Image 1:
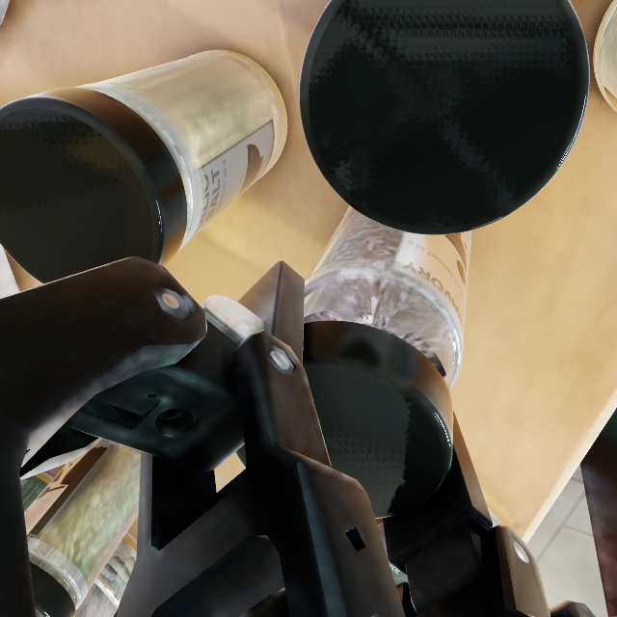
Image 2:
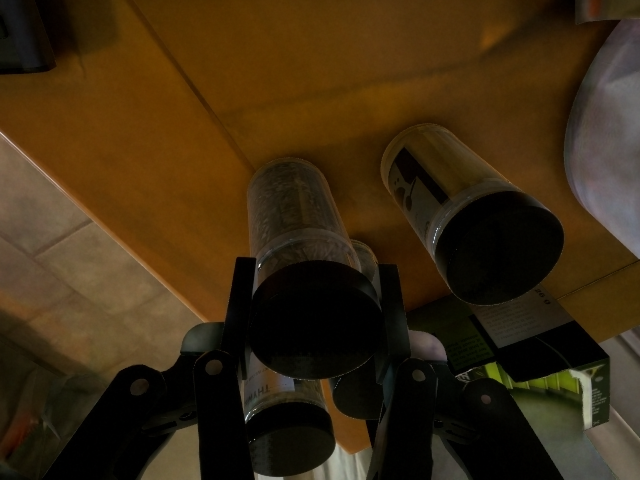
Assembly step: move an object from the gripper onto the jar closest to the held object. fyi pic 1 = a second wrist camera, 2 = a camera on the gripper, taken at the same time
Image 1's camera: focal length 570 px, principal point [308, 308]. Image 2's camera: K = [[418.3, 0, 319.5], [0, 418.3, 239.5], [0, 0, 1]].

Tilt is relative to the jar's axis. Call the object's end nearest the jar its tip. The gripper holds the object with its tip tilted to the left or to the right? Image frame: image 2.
The tip is tilted to the right.
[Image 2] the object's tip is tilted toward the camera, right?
no
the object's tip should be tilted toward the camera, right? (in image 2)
yes
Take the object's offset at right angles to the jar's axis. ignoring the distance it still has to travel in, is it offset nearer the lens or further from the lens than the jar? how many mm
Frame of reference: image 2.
nearer the lens, 2 mm
